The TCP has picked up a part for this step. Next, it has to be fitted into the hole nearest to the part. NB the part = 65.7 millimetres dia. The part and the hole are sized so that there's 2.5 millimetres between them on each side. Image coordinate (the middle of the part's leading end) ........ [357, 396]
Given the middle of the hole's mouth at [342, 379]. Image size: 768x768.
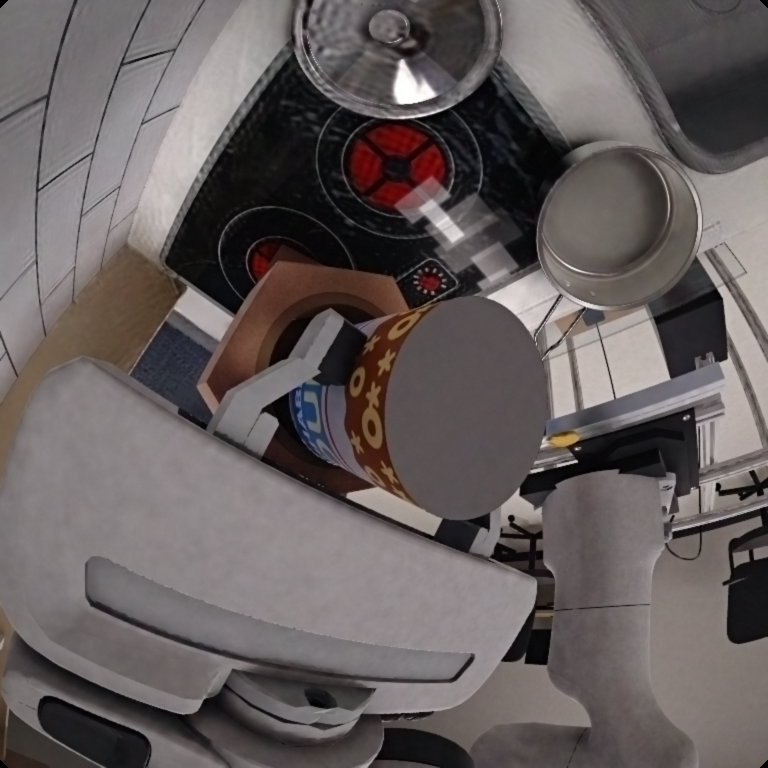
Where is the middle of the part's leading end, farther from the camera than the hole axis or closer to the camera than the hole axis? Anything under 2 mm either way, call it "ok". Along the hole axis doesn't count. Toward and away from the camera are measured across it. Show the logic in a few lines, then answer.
Leading end at [357, 396], hole at [342, 379]
Gap along the axis ≈ 2.6 mm
Pushed straight in, it lands at [355, 396]
Its miss has a component of 11.6 px farther from the camera
Scale that way ≈ 1.91 px/mm
Offset = 11.6 / 1.91 = 6.1 mm
=> farther
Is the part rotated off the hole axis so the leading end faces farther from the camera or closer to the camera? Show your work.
If it were straight, the part would be seen about 29° from end-on
It's seen about 26° from end-on
Its rear end leans 29 - 26 = 3° closer to the camera, so its leading end points farther from the camera
=> farther
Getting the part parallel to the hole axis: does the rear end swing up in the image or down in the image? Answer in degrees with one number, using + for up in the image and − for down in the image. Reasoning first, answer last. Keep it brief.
Leading end at [357, 396]
50 mm back along its center line: [421, 403]
If it were straight, that would be at [428, 396]
The difference has a component of 6.9 px down in the image
At about 2.89 px/mm, that's 6.9 / 2.89 = 2.4 mm
Its rear end leans asin(2.4 / 50) = 3° that way, so its leading end points up in the image
=> 3
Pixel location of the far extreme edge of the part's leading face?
[416, 393]
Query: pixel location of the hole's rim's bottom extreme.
[346, 456]
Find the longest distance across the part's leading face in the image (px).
141 px
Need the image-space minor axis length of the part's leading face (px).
127 px
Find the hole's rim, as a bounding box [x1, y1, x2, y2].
[267, 303, 404, 456]
